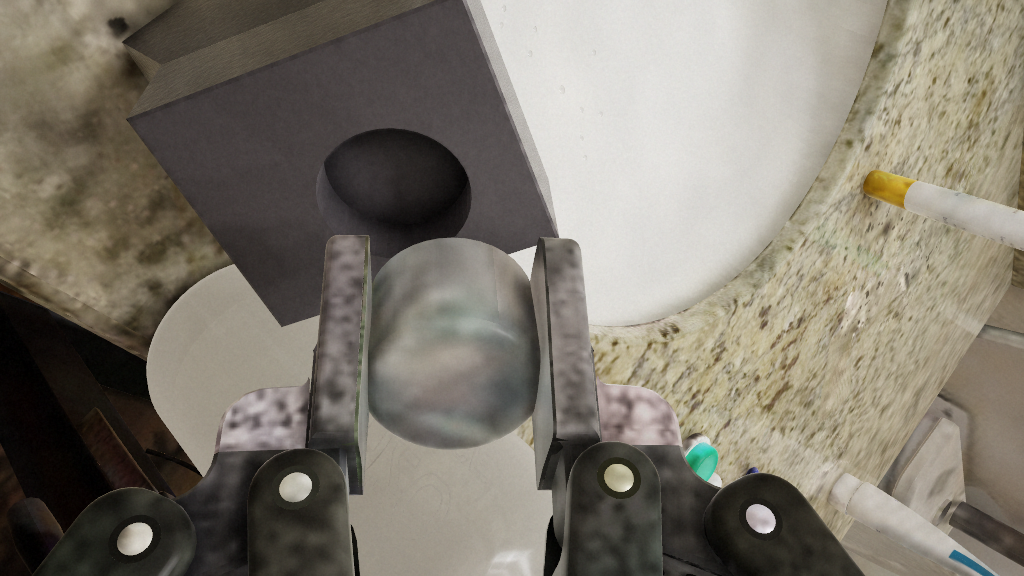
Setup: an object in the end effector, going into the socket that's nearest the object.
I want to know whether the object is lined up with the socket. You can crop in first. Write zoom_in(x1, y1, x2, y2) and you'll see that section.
zoom_in(220, 0, 710, 490)
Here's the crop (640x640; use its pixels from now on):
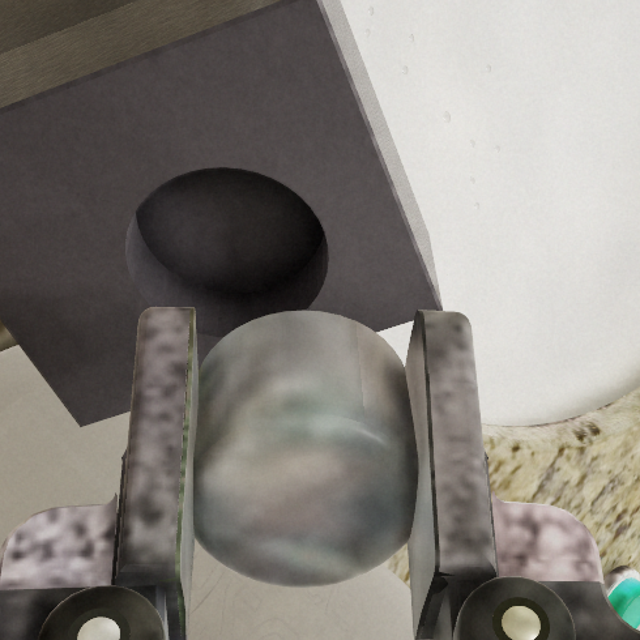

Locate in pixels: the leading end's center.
(303, 401)

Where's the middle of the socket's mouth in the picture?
(228, 258)

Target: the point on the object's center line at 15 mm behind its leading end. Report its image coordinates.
(304, 472)

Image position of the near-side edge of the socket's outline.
(229, 167)

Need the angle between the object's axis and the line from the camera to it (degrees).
38

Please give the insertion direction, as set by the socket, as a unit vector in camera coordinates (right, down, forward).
[-0.06, -0.64, 0.77]

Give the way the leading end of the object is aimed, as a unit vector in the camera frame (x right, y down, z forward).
[-0.07, -0.60, 0.80]

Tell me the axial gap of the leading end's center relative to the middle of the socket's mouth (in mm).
34.0

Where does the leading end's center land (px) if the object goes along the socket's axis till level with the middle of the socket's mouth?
(301, 267)

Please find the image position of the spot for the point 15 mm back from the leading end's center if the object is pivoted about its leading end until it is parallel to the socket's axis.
(303, 476)

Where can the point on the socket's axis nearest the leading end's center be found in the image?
(215, 391)

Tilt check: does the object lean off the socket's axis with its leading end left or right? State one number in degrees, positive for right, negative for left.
0

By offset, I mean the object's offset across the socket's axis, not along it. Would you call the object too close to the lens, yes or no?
No

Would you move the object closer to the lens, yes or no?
Yes

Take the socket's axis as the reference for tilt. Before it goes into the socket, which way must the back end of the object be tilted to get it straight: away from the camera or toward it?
The back end must be tilted 3° away from the camera.

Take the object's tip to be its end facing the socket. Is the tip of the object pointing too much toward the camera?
No
